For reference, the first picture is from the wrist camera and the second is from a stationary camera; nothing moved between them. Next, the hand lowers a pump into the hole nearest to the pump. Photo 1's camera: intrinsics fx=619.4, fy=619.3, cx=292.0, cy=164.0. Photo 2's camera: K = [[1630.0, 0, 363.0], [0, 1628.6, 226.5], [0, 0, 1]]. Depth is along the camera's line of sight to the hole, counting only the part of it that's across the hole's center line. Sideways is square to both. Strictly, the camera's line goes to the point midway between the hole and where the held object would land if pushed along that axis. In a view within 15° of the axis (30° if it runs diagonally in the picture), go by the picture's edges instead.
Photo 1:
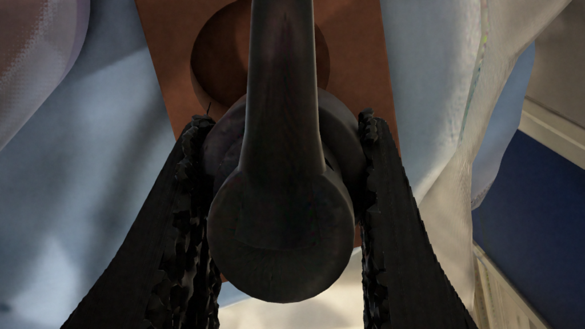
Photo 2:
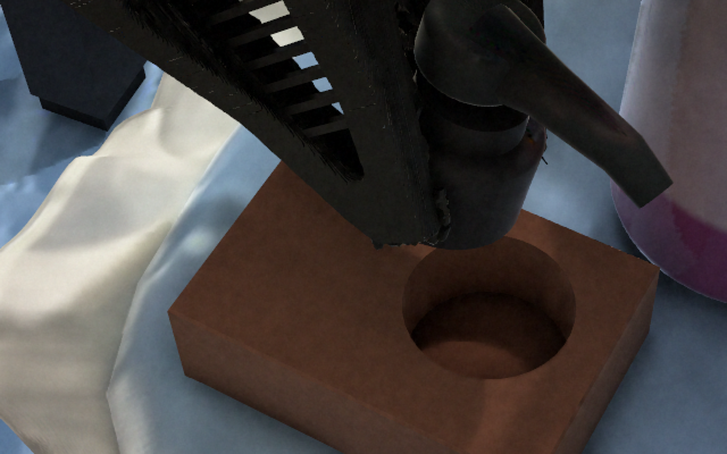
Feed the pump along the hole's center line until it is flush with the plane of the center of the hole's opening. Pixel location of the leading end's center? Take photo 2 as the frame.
(440, 280)
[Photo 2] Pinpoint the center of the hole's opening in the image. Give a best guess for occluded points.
(488, 304)
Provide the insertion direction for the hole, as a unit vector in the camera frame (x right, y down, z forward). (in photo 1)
[-0.17, -0.37, 0.91]
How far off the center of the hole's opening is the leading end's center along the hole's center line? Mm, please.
31.0 mm
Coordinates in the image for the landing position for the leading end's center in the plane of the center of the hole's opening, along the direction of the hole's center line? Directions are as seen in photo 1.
(269, 112)
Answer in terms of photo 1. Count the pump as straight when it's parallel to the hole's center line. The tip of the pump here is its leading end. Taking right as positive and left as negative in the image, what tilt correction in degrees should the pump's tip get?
-9°
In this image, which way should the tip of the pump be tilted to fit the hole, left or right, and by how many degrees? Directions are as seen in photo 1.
Left, 9 degrees
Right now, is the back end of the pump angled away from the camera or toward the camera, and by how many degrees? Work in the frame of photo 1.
Toward the camera, 13 degrees
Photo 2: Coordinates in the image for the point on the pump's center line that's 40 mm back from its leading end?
(498, 22)
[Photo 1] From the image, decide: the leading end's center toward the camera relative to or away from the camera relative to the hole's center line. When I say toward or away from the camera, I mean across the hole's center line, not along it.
away
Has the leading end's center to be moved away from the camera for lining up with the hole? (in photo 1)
no
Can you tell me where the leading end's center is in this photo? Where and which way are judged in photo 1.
(289, 159)
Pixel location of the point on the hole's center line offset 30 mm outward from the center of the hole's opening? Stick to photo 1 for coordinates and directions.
(279, 106)
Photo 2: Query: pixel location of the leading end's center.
(438, 185)
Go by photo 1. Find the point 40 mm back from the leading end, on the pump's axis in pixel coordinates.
(266, 231)
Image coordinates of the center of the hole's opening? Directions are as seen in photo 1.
(261, 69)
